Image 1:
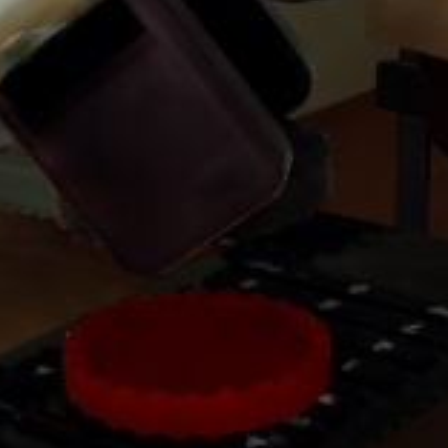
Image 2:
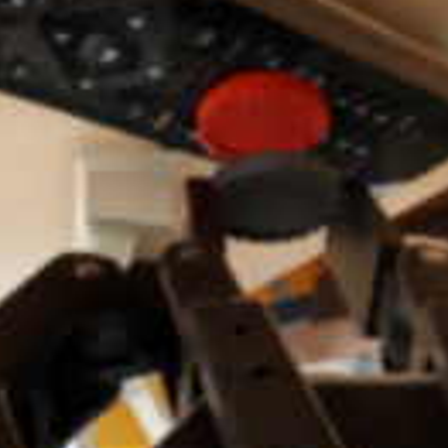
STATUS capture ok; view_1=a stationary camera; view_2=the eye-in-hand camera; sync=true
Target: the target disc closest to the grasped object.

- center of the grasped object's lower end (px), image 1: (194,203)
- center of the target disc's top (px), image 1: (196,336)
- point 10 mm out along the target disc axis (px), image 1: (193,260)
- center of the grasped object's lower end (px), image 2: (271,189)
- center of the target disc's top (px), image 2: (263,130)
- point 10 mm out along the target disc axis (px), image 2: (267,163)
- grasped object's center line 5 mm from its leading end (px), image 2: (273,206)
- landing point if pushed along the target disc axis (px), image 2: (264,131)
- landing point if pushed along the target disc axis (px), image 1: (198,335)

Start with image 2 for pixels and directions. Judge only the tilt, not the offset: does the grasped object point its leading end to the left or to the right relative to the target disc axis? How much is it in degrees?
right, 1°

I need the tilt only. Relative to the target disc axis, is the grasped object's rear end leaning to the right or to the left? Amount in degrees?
left, 1°

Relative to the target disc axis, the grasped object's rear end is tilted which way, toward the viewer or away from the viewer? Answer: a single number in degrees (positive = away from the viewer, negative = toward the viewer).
-4

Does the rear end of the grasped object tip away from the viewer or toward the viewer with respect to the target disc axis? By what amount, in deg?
toward, 4°

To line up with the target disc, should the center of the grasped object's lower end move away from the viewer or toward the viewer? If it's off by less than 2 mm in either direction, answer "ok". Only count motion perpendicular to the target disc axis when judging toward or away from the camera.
ok

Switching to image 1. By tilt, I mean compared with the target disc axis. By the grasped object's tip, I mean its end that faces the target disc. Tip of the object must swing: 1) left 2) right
1

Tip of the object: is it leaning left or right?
Right.
